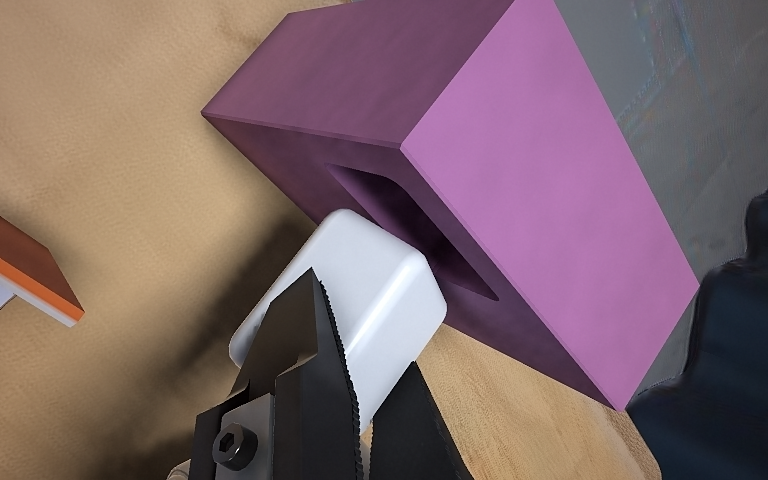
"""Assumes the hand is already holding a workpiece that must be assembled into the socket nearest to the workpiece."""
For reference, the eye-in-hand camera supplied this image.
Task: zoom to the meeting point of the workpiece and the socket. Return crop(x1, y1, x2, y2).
crop(280, 70, 560, 350)
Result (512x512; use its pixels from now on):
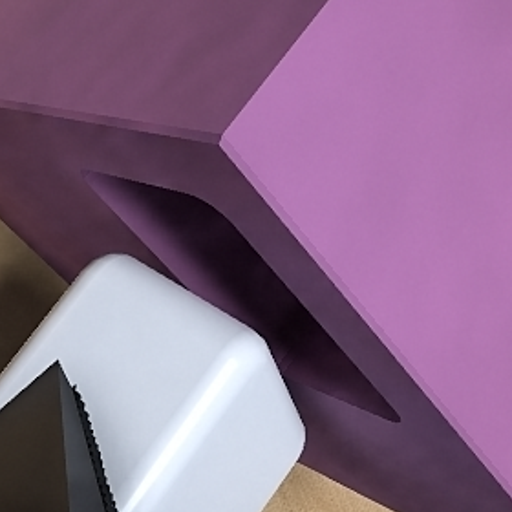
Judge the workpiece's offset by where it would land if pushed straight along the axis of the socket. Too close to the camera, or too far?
Too far.
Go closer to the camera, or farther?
Closer.
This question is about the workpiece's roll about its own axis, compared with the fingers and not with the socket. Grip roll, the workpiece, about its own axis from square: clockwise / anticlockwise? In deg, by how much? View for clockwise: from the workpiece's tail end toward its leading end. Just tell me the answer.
25 deg clockwise
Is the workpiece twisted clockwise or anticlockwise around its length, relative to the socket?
Clockwise
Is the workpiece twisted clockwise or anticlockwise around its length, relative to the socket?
Clockwise
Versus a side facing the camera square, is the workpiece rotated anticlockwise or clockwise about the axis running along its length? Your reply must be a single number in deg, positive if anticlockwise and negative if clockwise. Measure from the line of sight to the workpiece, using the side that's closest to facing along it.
24
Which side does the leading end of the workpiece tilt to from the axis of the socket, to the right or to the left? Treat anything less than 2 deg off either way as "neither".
neither
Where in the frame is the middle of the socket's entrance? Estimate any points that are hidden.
[241, 298]
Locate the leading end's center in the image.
[221, 339]
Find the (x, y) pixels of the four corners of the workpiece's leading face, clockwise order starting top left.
[113, 235], [271, 330], [314, 429], [183, 346]
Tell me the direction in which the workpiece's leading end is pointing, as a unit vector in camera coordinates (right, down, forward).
[0.59, -0.78, 0.21]
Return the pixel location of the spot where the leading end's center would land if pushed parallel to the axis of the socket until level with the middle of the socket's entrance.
[230, 327]
